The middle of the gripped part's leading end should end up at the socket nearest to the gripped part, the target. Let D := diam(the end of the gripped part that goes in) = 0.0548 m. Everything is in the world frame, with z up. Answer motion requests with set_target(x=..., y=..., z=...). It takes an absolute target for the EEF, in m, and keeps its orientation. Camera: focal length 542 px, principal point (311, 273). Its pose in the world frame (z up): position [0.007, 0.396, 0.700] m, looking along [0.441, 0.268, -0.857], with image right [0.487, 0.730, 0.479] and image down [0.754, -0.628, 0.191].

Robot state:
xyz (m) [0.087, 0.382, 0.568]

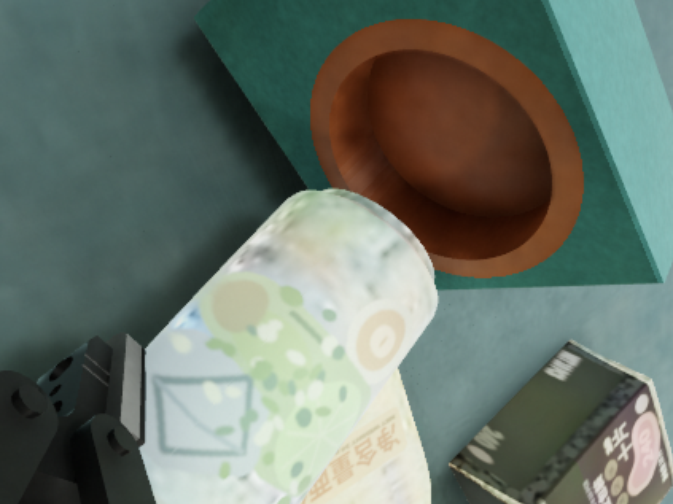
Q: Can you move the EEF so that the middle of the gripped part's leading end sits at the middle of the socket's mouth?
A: set_target(x=0.068, y=0.394, z=0.593)
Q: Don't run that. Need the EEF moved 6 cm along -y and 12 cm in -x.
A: set_target(x=-0.033, y=0.322, z=0.568)
